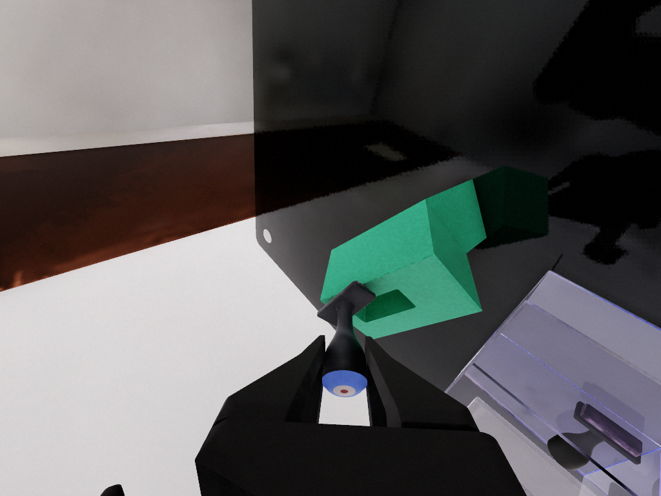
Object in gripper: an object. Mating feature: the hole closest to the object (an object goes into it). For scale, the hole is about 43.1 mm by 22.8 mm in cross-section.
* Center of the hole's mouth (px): [379, 307]
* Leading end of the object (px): [345, 297]
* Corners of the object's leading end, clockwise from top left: [322, 306], [354, 278], [369, 287], [337, 314]
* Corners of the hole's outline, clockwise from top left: [345, 307], [397, 288], [416, 307], [365, 322]
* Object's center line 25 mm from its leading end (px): [345, 329]
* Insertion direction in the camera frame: [0.16, -0.69, 0.70]
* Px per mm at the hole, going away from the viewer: 0.8
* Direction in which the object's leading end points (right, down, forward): [0.06, -0.59, 0.80]
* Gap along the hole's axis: 0.0039 m
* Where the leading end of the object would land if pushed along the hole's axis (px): [346, 292]
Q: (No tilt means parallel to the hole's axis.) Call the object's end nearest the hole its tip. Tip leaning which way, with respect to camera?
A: Away from the camera.
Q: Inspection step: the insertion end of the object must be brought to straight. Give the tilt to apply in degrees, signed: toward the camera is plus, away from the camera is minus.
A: 7.9°
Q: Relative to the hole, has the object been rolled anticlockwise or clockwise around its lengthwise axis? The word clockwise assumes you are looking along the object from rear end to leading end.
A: Anticlockwise
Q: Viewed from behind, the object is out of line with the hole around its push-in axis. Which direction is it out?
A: Counterclockwise
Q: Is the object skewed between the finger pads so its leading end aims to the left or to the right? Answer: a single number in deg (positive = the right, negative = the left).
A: +0.1
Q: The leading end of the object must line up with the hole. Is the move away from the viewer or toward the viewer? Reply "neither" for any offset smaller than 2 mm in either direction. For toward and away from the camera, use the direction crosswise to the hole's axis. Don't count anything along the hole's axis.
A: Away
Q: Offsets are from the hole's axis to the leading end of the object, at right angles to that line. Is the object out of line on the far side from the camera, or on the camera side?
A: On the camera side, 12.4 mm.
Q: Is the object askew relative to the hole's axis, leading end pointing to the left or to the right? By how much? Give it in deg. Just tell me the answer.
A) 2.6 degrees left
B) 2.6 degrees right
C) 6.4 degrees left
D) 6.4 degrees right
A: C
